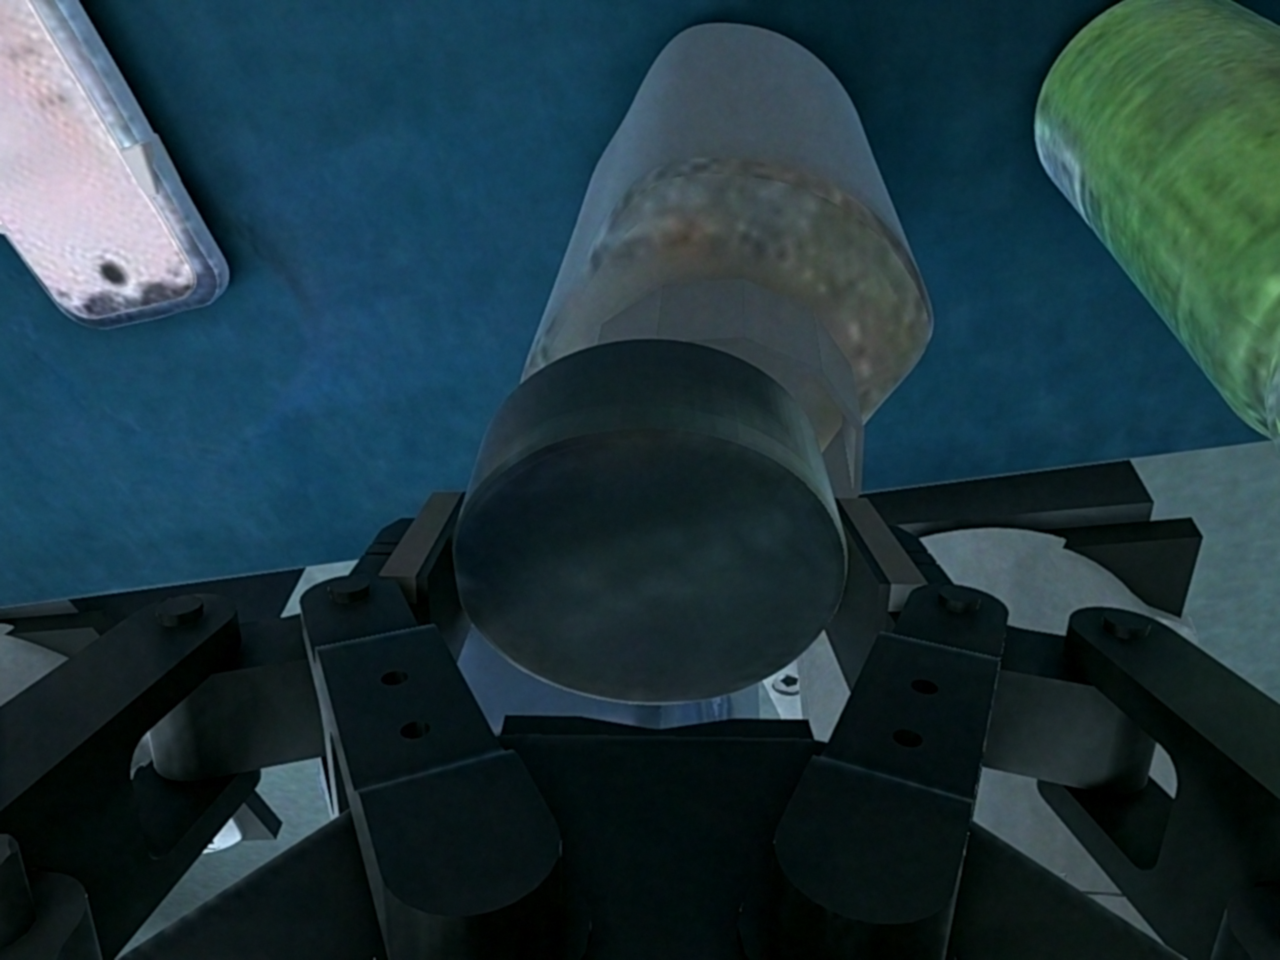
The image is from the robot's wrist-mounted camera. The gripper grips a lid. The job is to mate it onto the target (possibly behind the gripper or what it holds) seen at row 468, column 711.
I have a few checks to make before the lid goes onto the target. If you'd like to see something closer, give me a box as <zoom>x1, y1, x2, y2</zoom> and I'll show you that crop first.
<zoom>130, 90, 880, 840</zoom>
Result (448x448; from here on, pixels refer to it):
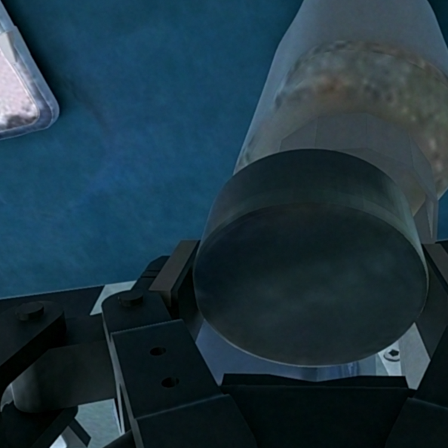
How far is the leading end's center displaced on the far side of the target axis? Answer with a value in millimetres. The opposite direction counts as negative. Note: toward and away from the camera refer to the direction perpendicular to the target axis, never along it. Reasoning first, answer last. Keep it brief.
Leading end at [310, 238], target at [347, 226]
Gap along the axis ≈ 6.0 mm
Pushed straight on, it lands at [312, 225]
Its miss has a component of 1.5 px further from the camera
Scale that way ≈ 2.57 px/mm
Offset = 1.5 / 2.57 = 0.6 mm
Answer: 0.6
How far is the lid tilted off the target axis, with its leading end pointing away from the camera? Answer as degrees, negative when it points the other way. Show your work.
If it were straight, the lid would be seen about 40° from end-on
It's seen about 39° from end-on
Its back end leans 40 - 39 = 1° nearer to the camera, so its leading end points further from the camera
Answer: 1
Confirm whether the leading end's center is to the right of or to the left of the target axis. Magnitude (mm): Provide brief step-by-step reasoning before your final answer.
Leading end at [310, 238], target at [347, 226]
Gap along the axis ≈ 6.0 mm
Pushed straight on, it lands at [312, 225]
Its miss has a component of 35.2 px to the left
Scale that way ≈ 3.29 px/mm
Offset = 35.2 / 3.29 = 10.7 mm
Answer: Left, 10.7 mm
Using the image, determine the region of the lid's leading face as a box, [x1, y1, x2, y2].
[207, 148, 413, 308]
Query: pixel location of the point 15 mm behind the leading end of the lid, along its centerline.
[310, 272]
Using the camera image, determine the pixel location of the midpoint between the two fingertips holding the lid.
[310, 274]
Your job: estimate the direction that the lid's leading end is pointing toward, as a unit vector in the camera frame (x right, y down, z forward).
[0.01, -0.63, 0.78]
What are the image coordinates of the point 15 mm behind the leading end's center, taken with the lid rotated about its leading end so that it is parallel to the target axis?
[307, 273]
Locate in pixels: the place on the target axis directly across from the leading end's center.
[347, 239]
